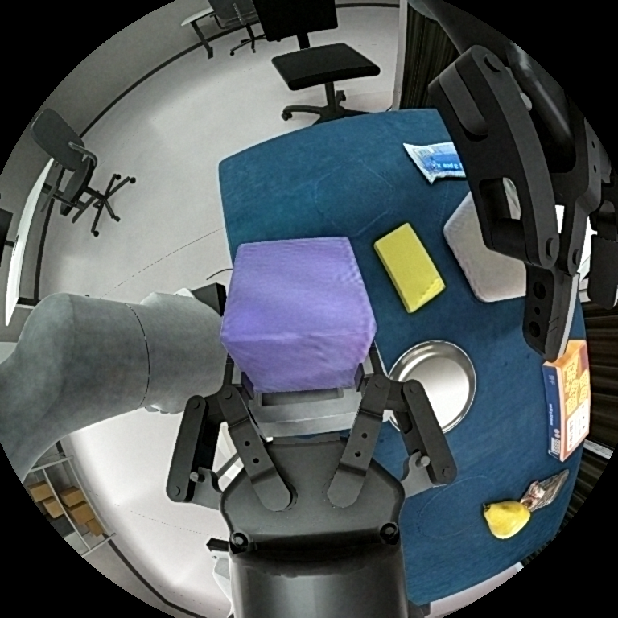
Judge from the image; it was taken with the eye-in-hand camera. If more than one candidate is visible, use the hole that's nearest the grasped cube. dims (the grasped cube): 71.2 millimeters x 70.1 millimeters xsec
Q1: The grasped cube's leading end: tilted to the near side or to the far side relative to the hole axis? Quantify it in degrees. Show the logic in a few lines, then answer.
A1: Leading end at [301, 346]
50 mm back along its center line: [297, 304]
If it were straight, that would be at [295, 294]
The difference has a component of 9.3 px to the near side
At about 1.05 px/mm, that's 9.3 / 1.05 = 8.9 mm
Its rear end leans asin(8.9 / 50) = 10° that way, so its leading end points to the far side
Answer: 10° to the far side

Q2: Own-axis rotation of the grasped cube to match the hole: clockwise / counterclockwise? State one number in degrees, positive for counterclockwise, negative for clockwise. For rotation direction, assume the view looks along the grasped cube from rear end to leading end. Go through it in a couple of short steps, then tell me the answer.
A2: Across its leading end, its midline runs from [256, 349] to [346, 342]
Matched to the hole, that would run from [256, 351] to [346, 341]
So it's rolled about 2° clockwise
Answer: 2

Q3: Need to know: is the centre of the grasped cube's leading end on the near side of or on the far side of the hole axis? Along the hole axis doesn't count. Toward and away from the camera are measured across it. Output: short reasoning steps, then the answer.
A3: Leading end at [301, 346], hole at [295, 365]
Gap along the axis ≈ 28.6 mm
Pushed straight in, it lands at [303, 367]
Its miss has a component of 3.1 px to the near side
Scale that way ≈ 0.95 px/mm
Offset = 3.1 / 0.95 = 3.3 mm
Answer: near side

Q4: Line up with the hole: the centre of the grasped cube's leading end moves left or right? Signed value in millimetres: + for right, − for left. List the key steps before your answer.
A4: Leading end at [301, 346], hole at [295, 365]
Gap along the axis ≈ 28.6 mm
Pushed straight in, it lands at [303, 367]
Its miss has a component of 8.0 px right
Scale that way ≈ 1.17 px/mm
Offset = 8.0 / 1.17 = 6.8 mm
Answer: -6.8

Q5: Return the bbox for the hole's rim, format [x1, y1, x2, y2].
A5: [253, 331, 344, 406]

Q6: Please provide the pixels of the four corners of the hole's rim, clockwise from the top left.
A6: [256, 338], [329, 331], [344, 397], [253, 406]

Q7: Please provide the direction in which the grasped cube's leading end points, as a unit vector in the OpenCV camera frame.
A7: [0.02, 0.62, 0.78]
